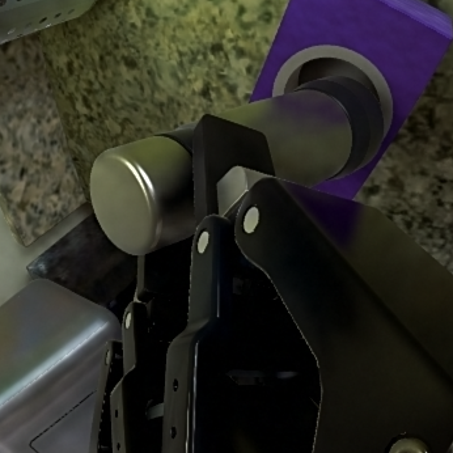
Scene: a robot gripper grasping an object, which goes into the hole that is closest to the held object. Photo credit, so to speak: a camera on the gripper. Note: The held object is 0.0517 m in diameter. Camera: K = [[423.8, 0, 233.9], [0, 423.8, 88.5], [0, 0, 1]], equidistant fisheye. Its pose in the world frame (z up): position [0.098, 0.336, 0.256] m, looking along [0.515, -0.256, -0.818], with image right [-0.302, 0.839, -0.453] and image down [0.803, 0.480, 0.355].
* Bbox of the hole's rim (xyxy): [283, 57, 380, 151]
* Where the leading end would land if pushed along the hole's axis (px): [342, 118]
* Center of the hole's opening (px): [330, 106]
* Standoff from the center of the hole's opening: 8 mm
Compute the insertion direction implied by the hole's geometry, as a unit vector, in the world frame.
[0.00, 0.00, -1.00]
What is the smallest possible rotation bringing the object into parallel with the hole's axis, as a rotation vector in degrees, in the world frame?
[-16, 8, 0]
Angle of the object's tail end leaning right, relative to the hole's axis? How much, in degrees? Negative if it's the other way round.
-12
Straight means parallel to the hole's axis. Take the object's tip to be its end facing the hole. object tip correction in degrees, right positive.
-12
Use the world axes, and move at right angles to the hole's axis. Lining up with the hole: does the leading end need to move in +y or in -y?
-y
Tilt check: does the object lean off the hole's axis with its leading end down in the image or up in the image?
Down
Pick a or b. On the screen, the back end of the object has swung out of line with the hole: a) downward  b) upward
b
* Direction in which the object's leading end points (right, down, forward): [0.62, -0.09, 0.78]
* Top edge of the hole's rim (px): [335, 57]
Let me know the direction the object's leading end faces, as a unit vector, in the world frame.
[0.14, 0.27, -0.95]
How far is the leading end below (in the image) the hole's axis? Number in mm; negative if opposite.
6
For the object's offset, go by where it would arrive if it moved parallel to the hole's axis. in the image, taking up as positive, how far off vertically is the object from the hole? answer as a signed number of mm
-6 mm
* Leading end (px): [339, 124]
